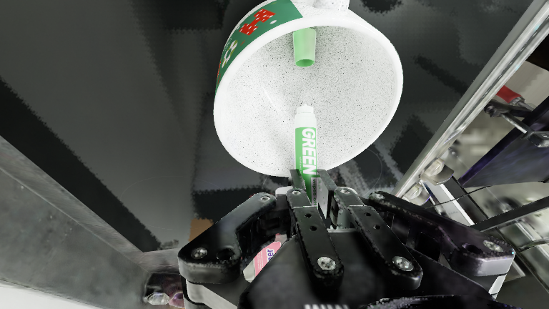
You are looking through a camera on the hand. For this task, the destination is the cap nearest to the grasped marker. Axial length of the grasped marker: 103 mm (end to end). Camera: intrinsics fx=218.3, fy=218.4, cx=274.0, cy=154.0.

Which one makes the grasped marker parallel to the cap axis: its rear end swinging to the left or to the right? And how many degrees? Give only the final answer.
left, 1°
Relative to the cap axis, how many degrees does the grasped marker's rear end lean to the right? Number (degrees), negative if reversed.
+1
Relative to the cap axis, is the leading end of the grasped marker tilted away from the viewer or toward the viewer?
away
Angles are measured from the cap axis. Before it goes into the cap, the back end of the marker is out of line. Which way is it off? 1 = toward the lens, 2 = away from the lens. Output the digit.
1
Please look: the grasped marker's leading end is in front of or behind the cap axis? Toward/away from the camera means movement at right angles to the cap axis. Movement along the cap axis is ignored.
behind
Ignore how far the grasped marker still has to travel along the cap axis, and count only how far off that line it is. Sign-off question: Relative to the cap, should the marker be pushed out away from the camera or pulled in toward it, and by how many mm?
In toward the camera, 4.8 mm
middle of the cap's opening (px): (304, 63)
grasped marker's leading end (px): (304, 103)
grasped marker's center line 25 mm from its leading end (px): (305, 133)
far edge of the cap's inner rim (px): (304, 66)
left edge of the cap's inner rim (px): (295, 63)
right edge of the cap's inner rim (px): (313, 62)
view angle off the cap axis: 68°
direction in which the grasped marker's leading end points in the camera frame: [0.00, -1.00, 0.08]
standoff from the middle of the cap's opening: 31.7 mm
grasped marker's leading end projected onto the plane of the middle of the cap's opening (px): (304, 65)
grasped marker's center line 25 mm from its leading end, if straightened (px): (304, 134)
